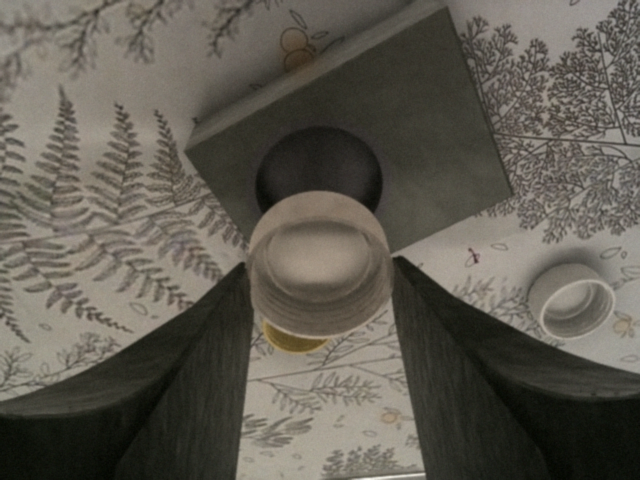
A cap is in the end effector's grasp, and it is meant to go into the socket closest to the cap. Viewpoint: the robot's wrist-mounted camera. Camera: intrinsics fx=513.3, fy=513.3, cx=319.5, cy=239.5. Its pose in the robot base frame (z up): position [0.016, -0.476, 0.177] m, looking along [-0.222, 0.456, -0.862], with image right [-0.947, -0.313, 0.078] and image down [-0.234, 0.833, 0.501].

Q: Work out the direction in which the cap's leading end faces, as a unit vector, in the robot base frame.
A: [-0.05, -0.03, -1.00]
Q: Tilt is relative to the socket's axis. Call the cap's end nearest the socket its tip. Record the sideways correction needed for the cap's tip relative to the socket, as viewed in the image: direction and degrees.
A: Left, 3.2°
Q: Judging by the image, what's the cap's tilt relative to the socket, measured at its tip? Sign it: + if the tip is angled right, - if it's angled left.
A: 3.2°
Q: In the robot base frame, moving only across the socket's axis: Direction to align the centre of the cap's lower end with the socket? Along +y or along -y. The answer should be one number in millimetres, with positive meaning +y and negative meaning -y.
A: -10.2
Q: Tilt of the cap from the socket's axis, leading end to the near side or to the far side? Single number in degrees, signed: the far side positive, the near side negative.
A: -0.5
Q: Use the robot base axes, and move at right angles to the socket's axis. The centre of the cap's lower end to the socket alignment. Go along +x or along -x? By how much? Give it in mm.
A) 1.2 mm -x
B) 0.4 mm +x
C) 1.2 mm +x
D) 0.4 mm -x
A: C
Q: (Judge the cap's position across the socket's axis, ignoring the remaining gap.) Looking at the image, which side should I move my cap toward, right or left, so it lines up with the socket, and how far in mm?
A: Right, 3.5 mm
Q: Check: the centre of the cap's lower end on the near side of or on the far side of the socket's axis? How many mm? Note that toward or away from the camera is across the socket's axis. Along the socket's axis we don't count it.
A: far side, 9.7 mm
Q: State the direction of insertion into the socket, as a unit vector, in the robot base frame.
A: [0.00, 0.00, -1.00]
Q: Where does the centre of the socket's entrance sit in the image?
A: (319, 188)
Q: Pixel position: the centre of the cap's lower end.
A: (318, 249)
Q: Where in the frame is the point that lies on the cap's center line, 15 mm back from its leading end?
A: (319, 279)
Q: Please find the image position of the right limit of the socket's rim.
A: (382, 178)
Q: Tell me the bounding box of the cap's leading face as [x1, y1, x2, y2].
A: [251, 189, 384, 302]
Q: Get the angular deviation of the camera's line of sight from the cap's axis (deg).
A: 32.2°
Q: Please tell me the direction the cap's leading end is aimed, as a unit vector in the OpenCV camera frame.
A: [-0.02, -0.52, 0.86]
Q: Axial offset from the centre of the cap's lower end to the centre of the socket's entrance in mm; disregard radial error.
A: 21.0 mm
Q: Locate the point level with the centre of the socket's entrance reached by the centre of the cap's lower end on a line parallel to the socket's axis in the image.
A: (313, 216)
